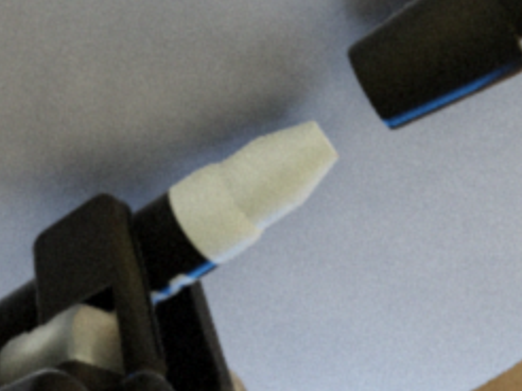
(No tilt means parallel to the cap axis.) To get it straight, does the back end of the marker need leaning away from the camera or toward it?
Away from the camera
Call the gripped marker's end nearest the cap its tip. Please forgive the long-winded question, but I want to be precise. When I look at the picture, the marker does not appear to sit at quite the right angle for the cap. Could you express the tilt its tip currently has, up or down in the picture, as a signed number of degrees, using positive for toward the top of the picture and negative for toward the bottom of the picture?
+6°
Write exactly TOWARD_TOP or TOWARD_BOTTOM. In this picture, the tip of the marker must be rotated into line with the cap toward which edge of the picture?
TOWARD_BOTTOM
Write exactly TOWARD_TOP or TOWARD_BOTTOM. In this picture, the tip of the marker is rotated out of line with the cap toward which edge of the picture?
TOWARD_TOP
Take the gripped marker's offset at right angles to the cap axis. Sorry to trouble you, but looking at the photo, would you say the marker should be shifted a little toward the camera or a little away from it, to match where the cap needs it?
toward
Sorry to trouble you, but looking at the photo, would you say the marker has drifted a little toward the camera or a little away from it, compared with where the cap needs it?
away
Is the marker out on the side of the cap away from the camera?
Yes
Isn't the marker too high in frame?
No
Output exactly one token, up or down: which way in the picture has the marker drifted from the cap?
down
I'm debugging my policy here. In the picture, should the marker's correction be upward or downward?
Upward
